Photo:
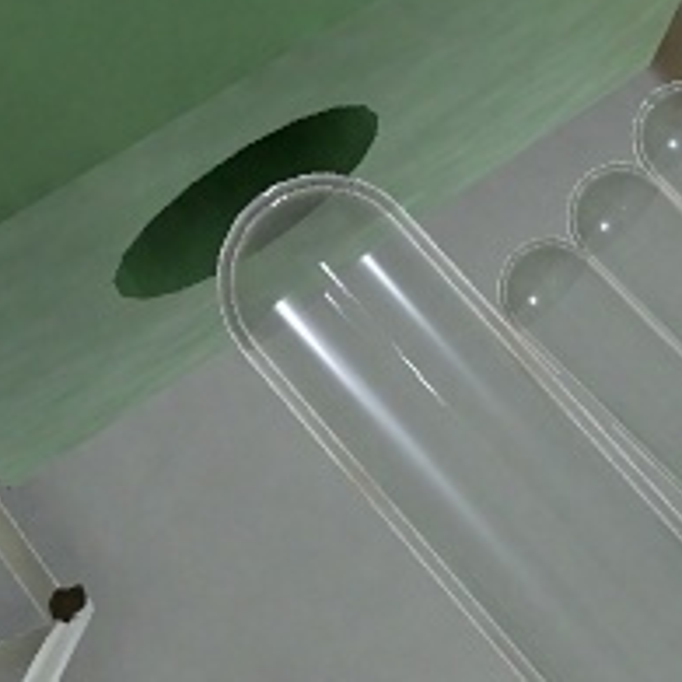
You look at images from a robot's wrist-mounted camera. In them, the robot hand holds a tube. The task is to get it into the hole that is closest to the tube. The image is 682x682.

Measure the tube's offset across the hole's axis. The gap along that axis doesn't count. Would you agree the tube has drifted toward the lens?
Yes

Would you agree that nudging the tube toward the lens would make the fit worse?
Yes

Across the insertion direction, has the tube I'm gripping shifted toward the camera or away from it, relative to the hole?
It has shifted toward the camera.

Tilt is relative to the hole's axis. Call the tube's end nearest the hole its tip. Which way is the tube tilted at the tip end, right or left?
Left

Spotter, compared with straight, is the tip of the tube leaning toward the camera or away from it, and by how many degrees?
Toward the camera, 7°
